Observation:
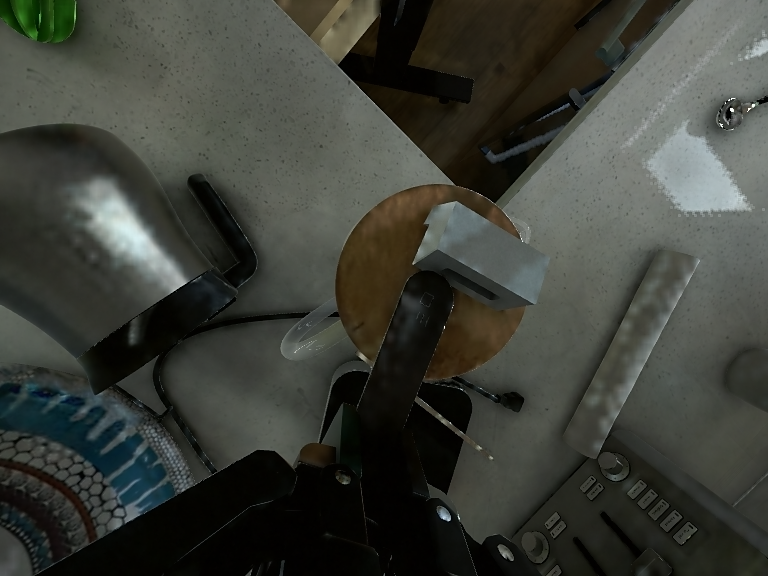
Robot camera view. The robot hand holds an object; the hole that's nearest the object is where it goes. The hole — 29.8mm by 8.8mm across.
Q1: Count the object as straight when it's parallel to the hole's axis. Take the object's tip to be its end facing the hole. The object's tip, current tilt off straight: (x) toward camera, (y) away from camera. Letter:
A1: y
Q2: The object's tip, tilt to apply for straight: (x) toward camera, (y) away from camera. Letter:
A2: x
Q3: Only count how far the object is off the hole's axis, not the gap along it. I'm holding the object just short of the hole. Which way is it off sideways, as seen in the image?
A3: Left.
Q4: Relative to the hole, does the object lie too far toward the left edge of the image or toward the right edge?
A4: It lies too far toward the left edge.
